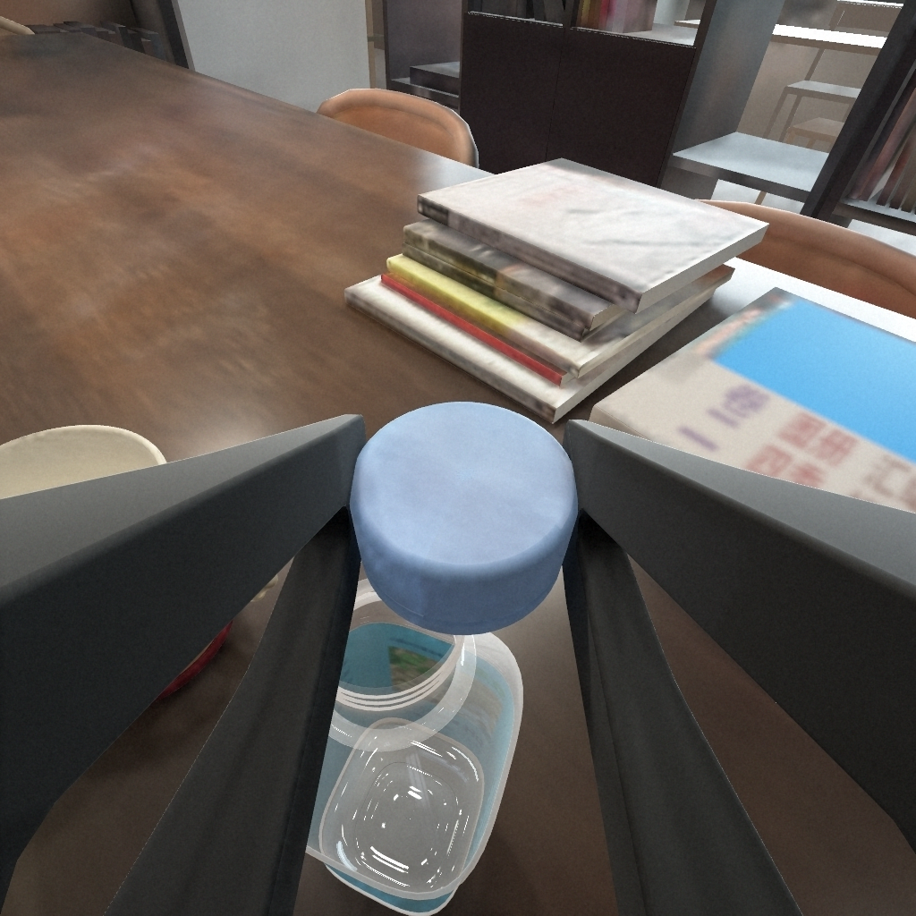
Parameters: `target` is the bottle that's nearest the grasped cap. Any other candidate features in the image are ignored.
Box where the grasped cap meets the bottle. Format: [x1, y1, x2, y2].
[170, 350, 700, 880]
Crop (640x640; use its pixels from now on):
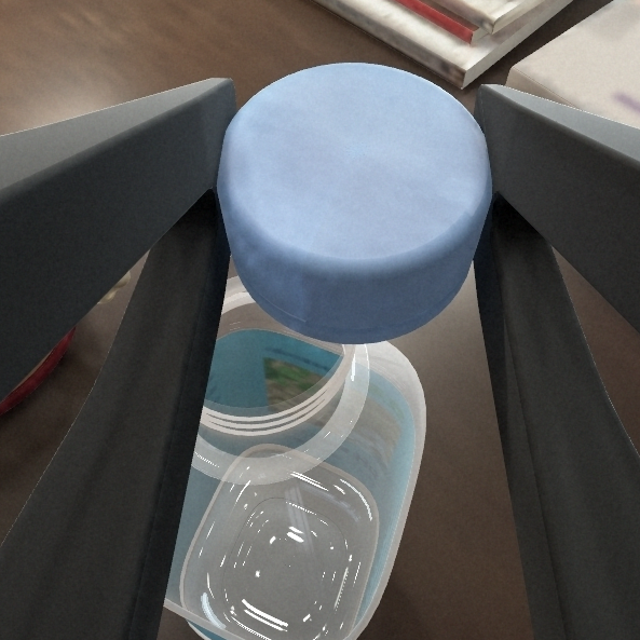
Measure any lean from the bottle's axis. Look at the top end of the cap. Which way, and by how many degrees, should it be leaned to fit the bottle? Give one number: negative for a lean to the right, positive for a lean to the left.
-2.0°
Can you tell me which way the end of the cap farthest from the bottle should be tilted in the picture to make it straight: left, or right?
Right
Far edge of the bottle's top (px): [261, 227]
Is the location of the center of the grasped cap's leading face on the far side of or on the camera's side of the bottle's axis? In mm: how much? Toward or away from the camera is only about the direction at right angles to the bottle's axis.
6 mm to the far side
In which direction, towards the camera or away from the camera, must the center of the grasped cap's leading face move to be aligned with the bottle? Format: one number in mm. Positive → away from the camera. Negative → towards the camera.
-6
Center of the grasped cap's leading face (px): [352, 228]
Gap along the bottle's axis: 10 mm
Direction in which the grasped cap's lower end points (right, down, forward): [-0.02, 0.66, 0.75]
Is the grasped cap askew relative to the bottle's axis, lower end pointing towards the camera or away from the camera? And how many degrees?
3.1° away
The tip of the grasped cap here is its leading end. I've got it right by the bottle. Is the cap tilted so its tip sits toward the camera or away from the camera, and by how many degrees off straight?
Tip away from the camera, 3.1°
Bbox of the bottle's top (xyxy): [151, 227, 357, 417]
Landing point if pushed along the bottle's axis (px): [348, 272]
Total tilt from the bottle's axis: 3.7°
